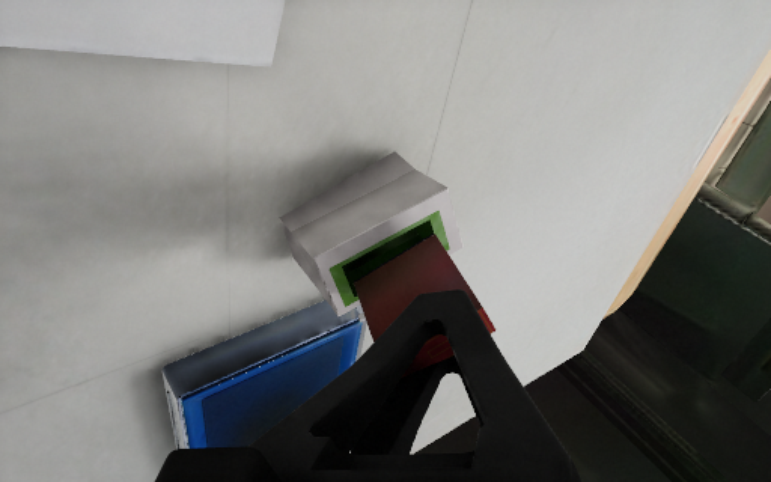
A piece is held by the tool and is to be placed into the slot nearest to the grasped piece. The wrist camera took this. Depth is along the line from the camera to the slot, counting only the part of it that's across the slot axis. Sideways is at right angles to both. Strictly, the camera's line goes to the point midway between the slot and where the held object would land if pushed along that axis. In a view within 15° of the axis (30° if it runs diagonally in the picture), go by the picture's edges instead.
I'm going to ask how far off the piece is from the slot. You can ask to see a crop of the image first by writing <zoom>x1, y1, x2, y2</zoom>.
<zoom>320, 170, 560, 410</zoom>
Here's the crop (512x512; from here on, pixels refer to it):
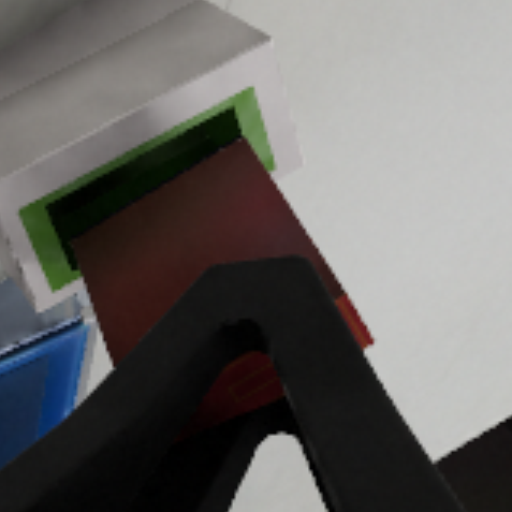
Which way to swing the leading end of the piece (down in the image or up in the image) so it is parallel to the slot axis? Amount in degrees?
down, 12°
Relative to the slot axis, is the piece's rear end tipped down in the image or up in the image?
down
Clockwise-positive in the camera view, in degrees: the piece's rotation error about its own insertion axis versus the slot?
-12°
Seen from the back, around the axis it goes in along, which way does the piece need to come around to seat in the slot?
Clockwise
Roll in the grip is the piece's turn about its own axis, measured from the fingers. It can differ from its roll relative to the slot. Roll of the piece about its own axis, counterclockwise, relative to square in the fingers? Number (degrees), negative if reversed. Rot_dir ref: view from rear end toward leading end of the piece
11
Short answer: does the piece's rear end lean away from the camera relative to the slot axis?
no
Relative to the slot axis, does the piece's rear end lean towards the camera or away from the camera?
towards
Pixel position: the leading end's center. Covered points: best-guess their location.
[169, 206]
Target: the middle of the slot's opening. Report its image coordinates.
[153, 188]
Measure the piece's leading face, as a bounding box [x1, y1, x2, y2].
[67, 131, 269, 279]
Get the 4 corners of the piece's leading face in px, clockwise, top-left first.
[67, 237], [241, 131], [269, 176], [99, 279]
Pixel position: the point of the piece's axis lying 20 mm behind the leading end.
[204, 279]
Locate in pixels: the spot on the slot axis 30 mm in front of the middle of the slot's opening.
[245, 271]
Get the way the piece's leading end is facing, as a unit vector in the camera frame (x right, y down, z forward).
[-0.24, -0.49, 0.84]
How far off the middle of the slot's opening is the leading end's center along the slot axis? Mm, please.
7.4 mm
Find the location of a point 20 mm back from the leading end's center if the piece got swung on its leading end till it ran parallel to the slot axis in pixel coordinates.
[231, 263]
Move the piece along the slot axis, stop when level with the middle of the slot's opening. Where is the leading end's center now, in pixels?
[149, 188]
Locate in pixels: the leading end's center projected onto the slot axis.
[173, 207]
